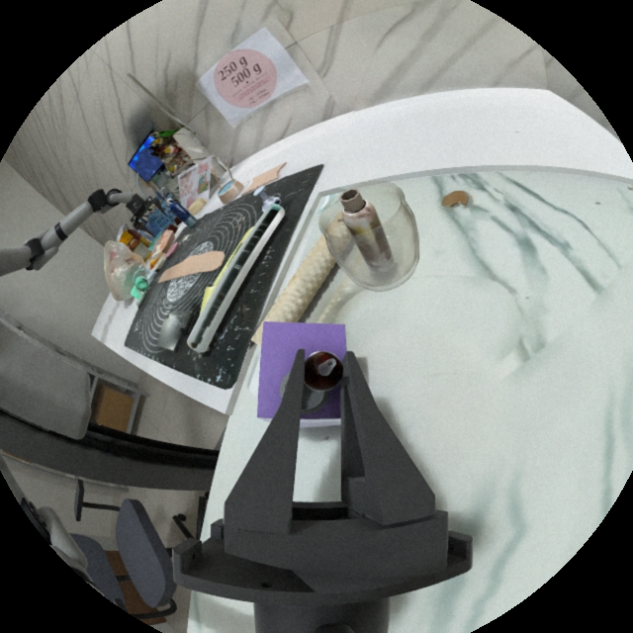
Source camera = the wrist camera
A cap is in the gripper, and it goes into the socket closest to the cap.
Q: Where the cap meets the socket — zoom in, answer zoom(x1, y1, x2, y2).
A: zoom(250, 320, 370, 440)
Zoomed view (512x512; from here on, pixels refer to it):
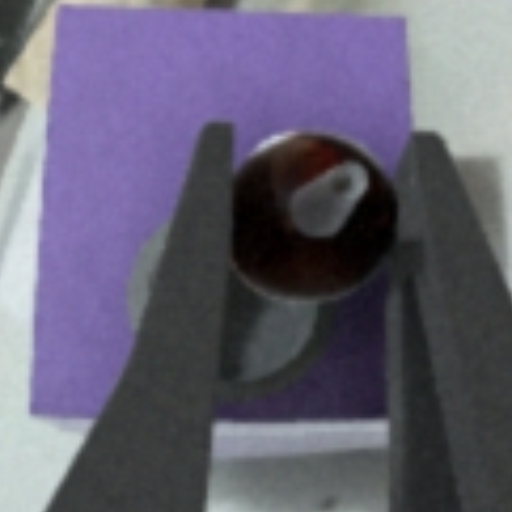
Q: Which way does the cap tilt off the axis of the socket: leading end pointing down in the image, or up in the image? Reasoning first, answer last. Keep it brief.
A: Leading end at (299, 226)
30 mm back along its center line: (330, 197)
If it were straight, that would be at (333, 153)
The difference has a component of 42.6 px down in the image
At about 9.38 px/mm, that's 42.6 / 9.38 = 4.5 mm
Its back end leans asin(4.5 / 30) = 9° that way, so its leading end points up in the image
So: up
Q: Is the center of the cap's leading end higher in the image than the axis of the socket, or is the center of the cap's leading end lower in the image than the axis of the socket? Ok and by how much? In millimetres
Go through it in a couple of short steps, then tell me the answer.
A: Leading end at (299, 226), socket at (232, 298)
Gap along the axis ≈ 5.9 mm
Pushed straight in, it lands at (294, 237)
Its miss has a component of 62.8 px up in the image
Scale that way ≈ 7.29 px/mm
Offset = 62.8 / 7.29 = 8.6 mm
So: higher, 8.6 mm
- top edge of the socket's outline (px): (233, 216)
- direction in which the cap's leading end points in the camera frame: [-0.09, 0.33, 0.94]
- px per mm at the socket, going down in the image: 7.4
